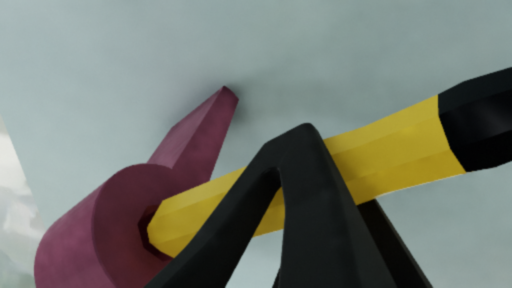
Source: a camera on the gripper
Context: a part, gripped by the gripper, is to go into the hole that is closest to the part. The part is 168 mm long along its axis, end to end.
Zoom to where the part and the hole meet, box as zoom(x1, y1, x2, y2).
zoom(90, 138, 240, 288)
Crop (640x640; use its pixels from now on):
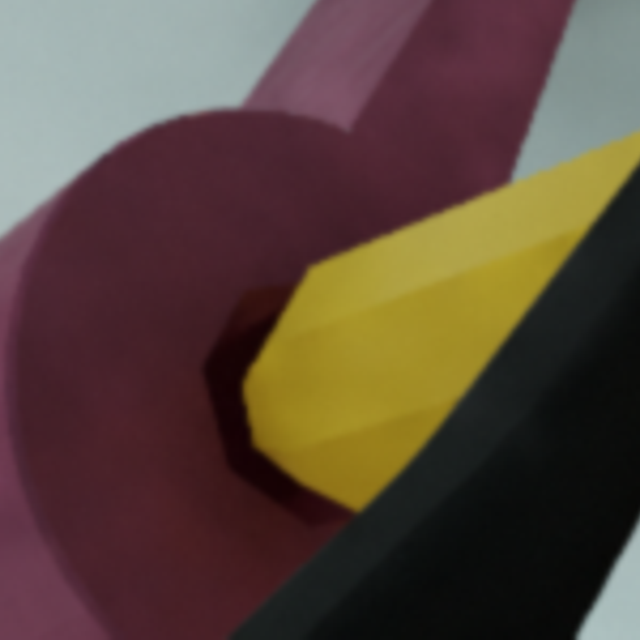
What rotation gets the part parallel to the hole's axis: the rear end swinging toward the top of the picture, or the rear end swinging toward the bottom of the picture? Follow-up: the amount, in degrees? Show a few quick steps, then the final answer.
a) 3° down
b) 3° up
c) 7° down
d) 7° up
Leading end at (308,404)
20 mm back along its center line: (478,346)
If it were straight, that would be at (466,315)
The difference has a component of 33.0 px toward the bottom of the picture
At about 14.27 px/mm, that's 33.0 / 14.27 = 2.3 mm
Its rear end leans asin(2.3 / 20) = 7° that way, so its leading end points toward the top of the picture
Answer: d
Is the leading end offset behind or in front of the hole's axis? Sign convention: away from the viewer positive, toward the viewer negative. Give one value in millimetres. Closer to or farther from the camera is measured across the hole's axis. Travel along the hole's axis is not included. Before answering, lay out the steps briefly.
Leading end at (308,404), hole at (319,398)
Gap along the axis ≈ 1.0 mm
Pushed straight in, it lands at (301,408)
Its miss has a component of 20.2 px toward the viewer
Scale that way ≈ 10.6 px/mm
Offset = 20.2 / 10.6 = 1.9 mm
Answer: -1.9
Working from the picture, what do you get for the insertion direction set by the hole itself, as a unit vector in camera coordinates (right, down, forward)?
[-0.68, 0.43, 0.59]
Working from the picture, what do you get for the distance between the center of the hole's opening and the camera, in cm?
15.1 cm
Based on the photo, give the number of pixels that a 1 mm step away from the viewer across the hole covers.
10.5
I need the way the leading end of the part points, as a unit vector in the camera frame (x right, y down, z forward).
[-0.73, 0.33, 0.61]
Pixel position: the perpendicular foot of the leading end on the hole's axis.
(326,394)
